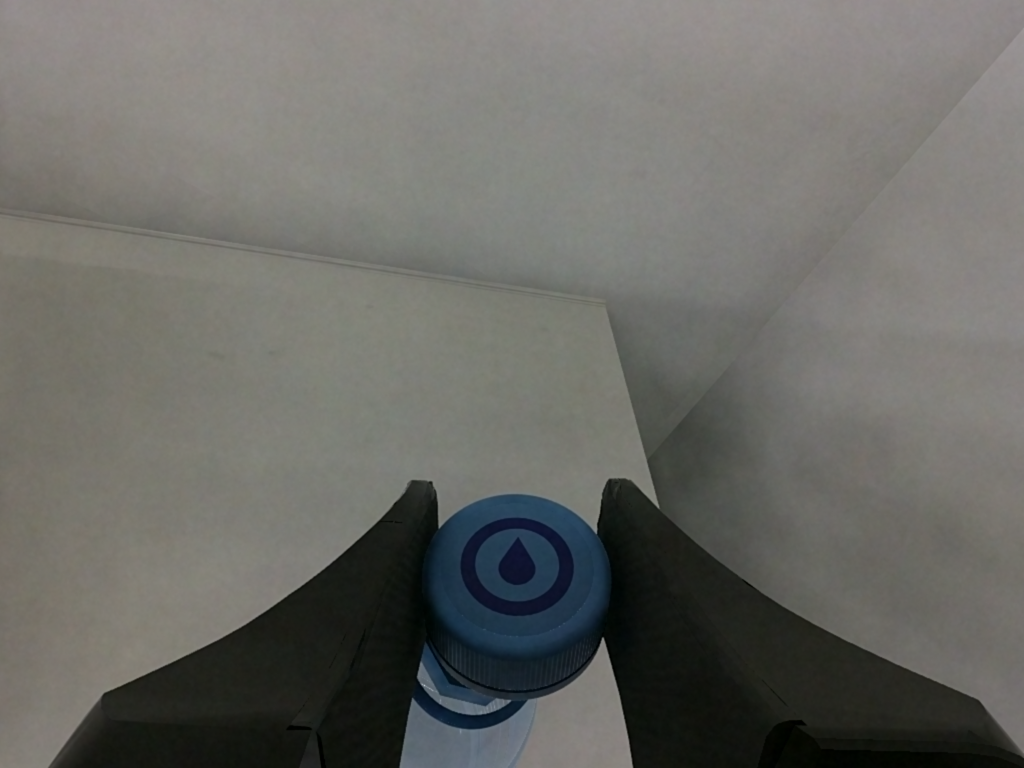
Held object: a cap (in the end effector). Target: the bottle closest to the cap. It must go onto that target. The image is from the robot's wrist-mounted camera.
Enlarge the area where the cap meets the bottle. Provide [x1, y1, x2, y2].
[290, 378, 680, 768]
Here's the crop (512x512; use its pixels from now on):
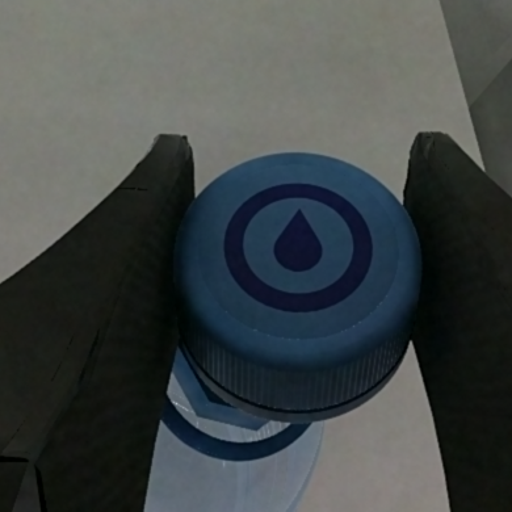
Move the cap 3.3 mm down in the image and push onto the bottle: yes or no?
No. That move goes the wrong way. Tilt the cap's top 14° right and 11° down in the image, pivoting on its bottom. Shift the cap 3.3 mm up in the image. Then slide it straight on.
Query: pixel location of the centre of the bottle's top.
[255, 328]
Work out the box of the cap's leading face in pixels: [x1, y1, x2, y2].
[177, 204, 412, 424]
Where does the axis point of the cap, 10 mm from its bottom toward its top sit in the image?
[297, 258]
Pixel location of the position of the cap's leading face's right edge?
[411, 296]
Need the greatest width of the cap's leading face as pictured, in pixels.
237
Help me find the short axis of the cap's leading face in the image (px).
219
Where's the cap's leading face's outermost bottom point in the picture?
[296, 424]
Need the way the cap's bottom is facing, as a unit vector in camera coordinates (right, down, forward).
[-0.02, 0.77, 0.63]
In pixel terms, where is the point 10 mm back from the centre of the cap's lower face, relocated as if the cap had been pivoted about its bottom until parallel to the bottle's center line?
[318, 274]
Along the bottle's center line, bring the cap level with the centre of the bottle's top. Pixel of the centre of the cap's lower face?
[253, 350]
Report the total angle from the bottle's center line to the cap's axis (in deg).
19
